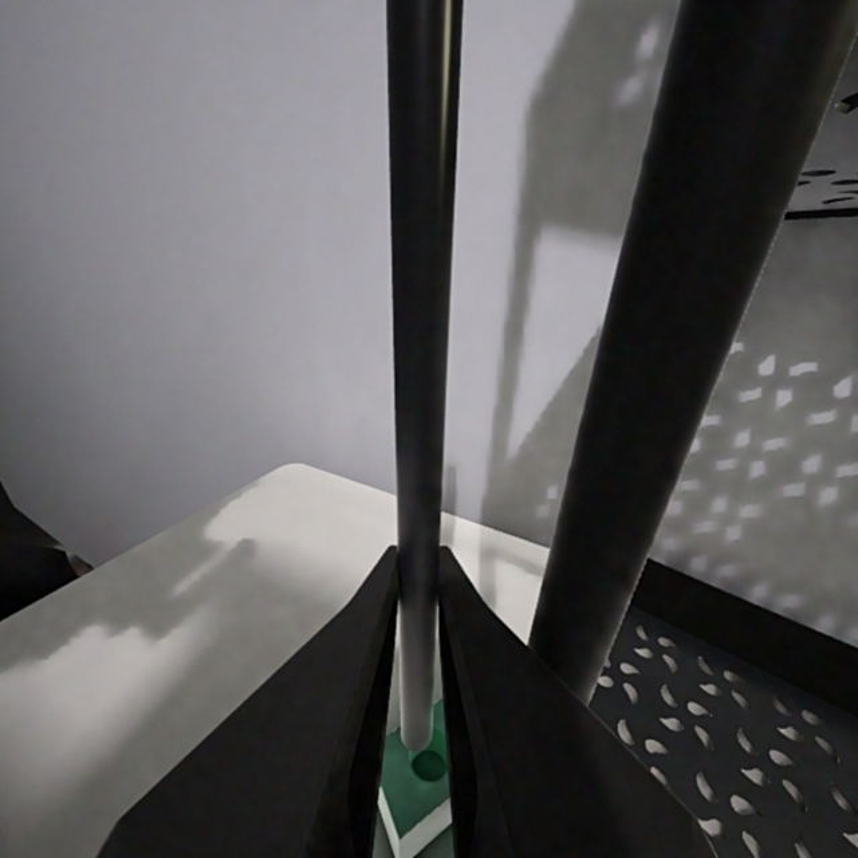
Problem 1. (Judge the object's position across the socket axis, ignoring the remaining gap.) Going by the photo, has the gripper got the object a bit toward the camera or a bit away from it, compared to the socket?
A bit toward the camera, 1.9 mm.
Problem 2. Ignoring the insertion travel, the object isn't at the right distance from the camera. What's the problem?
It's too close to the camera.
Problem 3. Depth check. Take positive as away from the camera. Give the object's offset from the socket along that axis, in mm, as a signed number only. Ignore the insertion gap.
-1.9
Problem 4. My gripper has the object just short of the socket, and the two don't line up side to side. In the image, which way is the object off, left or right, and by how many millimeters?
Left, 5.9 mm
